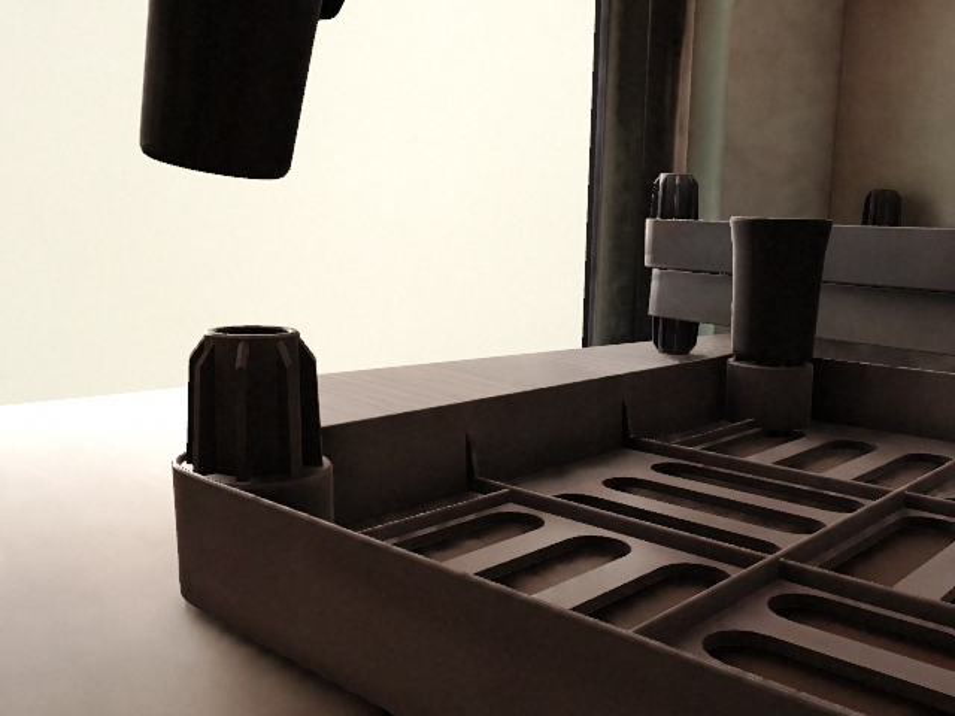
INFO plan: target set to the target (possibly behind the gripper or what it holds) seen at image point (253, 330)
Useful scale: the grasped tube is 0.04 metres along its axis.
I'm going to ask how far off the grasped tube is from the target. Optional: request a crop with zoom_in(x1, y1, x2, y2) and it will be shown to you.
zoom_in(0, 0, 520, 520)
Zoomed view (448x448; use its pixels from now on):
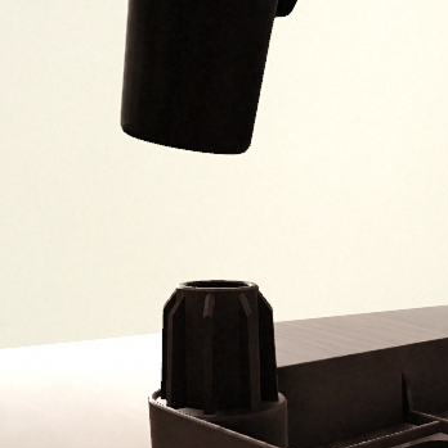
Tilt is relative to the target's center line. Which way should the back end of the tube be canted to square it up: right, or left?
It should be canted left.
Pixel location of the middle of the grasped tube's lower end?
(185, 142)
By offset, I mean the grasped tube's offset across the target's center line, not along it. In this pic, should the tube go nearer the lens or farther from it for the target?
Nearer
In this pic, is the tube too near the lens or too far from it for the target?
Too far
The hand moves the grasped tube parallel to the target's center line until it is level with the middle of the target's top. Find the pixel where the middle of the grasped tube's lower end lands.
(187, 280)
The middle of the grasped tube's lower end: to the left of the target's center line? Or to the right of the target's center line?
left
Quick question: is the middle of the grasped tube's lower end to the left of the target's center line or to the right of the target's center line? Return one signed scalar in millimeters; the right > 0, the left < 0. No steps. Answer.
-5.4
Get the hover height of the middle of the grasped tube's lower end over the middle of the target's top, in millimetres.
24.9 mm
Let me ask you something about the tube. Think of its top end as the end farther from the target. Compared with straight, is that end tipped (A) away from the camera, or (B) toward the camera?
B
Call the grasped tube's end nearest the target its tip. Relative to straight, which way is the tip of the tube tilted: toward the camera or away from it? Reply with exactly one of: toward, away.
away
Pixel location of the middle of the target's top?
(218, 283)
